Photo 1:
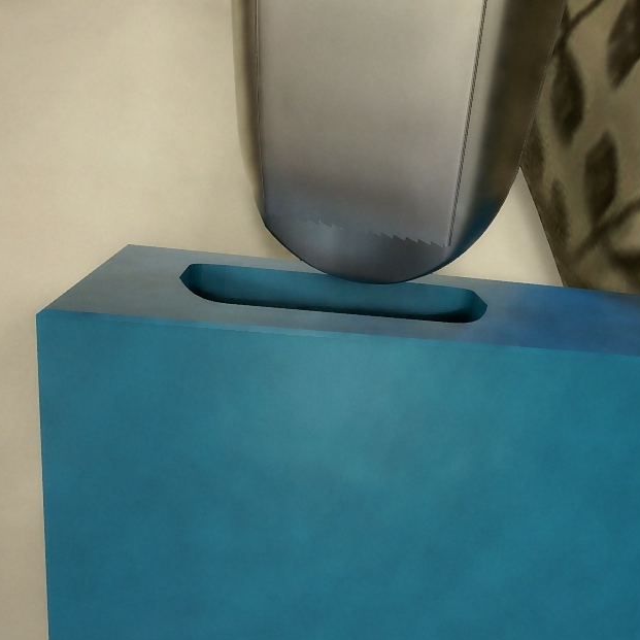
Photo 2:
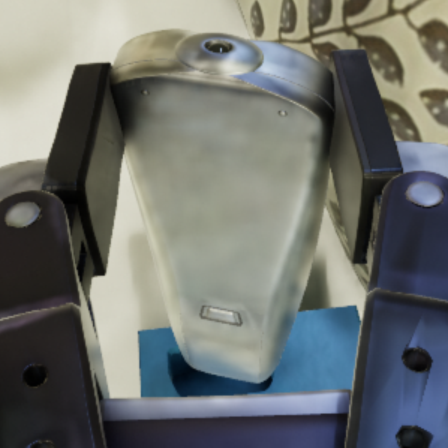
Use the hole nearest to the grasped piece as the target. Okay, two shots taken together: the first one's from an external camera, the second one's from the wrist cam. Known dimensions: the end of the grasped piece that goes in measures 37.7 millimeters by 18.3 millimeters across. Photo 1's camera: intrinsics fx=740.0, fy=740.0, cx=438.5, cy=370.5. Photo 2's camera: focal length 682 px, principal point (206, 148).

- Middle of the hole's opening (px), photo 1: (339, 292)
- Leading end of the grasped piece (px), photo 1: (364, 274)
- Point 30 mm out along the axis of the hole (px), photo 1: (361, 55)
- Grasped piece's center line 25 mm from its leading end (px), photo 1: (384, 75)
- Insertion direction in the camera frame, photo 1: [-0.13, 0.94, 0.31]
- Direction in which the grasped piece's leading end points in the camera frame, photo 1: [-0.13, 0.91, 0.40]
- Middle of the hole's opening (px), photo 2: (222, 367)
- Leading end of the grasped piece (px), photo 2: (230, 365)
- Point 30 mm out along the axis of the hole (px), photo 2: (220, 330)
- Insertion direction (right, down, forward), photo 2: [0.04, 0.67, 0.74]
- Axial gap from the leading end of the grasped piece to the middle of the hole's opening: 3 mm
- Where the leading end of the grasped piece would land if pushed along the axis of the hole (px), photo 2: (230, 368)
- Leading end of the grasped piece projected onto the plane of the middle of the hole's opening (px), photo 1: (362, 295)

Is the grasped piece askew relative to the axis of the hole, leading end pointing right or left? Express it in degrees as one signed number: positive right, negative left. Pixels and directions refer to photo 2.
0

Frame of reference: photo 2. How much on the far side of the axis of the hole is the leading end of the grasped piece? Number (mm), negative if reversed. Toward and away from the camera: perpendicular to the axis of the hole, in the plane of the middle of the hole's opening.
-1

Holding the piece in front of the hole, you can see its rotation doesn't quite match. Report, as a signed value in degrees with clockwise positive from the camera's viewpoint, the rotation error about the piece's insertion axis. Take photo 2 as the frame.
+20 degrees

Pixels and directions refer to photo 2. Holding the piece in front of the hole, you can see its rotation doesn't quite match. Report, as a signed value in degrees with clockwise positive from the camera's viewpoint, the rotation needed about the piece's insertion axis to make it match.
-20 degrees

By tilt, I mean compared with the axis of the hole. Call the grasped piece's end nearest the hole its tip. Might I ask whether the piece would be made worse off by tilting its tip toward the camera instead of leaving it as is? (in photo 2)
No

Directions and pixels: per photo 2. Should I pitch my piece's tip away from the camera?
No.

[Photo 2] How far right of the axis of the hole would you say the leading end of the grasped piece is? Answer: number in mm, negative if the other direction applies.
3

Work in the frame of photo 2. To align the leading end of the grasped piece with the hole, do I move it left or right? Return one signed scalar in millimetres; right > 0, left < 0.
-3

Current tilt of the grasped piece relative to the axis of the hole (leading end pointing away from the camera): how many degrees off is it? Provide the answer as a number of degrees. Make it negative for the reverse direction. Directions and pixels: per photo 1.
6
